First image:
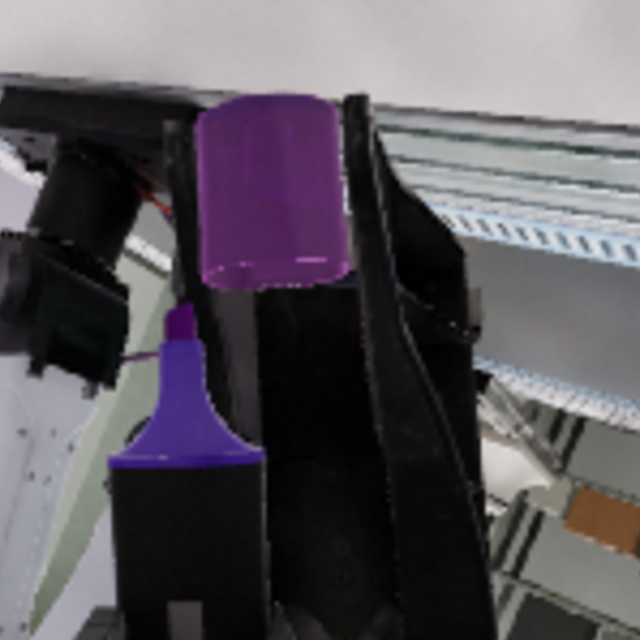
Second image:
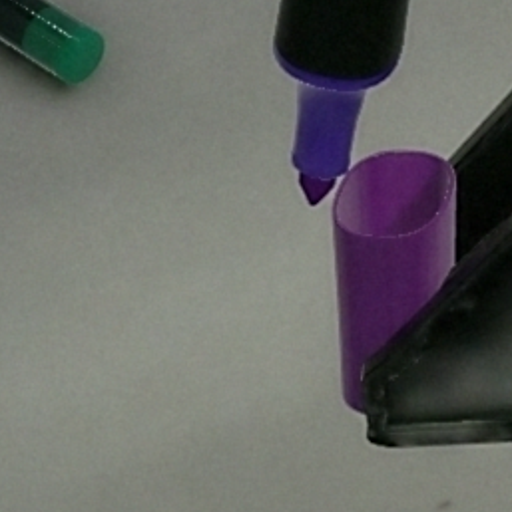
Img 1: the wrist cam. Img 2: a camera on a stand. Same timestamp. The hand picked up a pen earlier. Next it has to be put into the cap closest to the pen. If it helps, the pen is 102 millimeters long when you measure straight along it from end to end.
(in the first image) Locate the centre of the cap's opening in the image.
(275, 275)
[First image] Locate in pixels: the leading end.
(179, 303)
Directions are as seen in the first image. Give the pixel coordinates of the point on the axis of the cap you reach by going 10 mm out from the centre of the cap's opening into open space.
(278, 328)
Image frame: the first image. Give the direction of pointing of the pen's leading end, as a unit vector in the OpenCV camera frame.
[-0.04, -1.00, -0.08]
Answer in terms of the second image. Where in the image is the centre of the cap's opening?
(393, 192)
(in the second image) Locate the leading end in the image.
(313, 206)
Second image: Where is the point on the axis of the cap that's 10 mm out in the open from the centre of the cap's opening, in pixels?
(392, 129)
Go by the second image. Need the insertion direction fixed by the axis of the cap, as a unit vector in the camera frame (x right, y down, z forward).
[-0.01, 0.85, 0.52]
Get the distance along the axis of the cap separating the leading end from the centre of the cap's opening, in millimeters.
6.2
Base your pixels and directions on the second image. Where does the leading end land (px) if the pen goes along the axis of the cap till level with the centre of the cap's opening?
(314, 246)
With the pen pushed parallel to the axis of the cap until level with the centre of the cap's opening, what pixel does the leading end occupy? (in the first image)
(177, 268)
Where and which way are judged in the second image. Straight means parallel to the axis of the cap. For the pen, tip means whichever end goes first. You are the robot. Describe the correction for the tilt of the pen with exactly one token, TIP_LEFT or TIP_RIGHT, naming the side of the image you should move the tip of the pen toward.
TIP_RIGHT
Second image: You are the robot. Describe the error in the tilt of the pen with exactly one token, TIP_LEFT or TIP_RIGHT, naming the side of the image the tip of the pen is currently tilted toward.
TIP_LEFT
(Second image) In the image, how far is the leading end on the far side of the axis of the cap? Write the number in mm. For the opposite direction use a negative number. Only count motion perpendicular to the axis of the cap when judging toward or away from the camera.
-15.1
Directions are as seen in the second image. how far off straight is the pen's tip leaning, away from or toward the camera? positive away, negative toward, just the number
+3.1°
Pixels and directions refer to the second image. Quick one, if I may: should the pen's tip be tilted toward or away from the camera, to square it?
Toward
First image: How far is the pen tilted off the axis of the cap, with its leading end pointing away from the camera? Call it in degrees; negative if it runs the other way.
-10.1
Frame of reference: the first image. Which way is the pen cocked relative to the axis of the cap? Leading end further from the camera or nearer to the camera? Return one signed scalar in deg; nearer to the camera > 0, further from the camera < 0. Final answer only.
10.1
